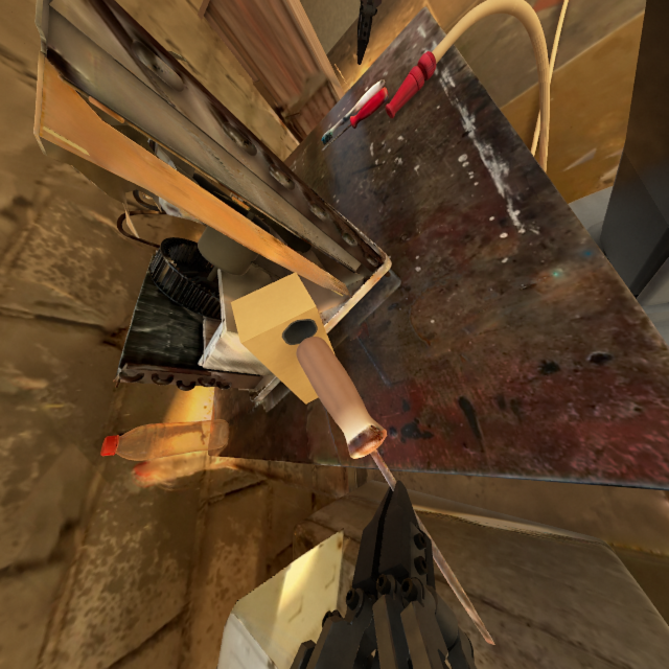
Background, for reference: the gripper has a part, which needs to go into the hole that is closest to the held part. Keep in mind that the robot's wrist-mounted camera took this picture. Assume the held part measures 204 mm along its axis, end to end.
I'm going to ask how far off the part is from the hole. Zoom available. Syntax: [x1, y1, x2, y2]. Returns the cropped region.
[240, 280, 420, 460]
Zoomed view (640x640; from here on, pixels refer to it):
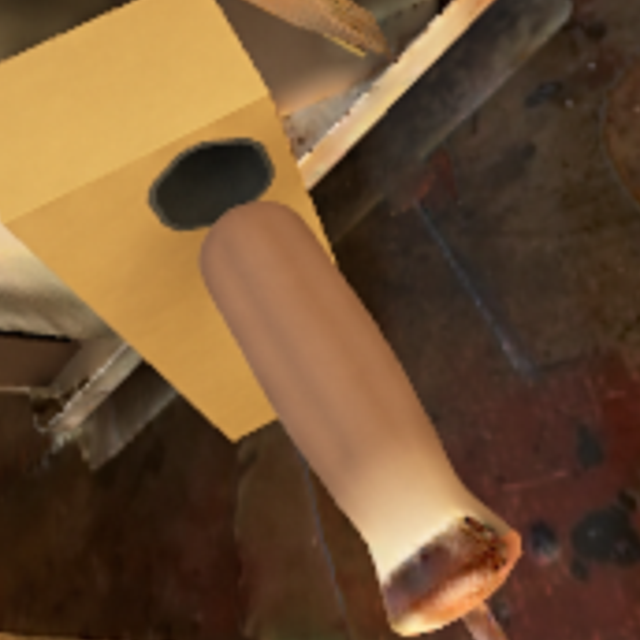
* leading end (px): (238, 225)
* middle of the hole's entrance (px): (213, 186)
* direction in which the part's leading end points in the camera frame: [-0.52, -0.72, 0.47]
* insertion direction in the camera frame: [-0.42, -0.71, 0.57]
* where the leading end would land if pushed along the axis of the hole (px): (218, 182)
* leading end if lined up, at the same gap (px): (233, 229)
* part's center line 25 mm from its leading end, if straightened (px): (274, 299)
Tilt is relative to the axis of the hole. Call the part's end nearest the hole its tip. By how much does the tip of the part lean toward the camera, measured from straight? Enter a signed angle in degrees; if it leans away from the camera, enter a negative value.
6°
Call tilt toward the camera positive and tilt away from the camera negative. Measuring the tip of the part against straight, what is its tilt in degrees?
+6°
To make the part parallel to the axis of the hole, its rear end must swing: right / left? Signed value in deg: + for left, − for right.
5
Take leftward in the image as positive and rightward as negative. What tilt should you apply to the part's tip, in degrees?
-5°
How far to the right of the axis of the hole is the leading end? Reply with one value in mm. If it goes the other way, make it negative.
1.6
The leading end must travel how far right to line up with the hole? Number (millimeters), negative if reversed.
-1.6
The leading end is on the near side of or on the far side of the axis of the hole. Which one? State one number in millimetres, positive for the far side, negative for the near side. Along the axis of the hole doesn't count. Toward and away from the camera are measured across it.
-0.7
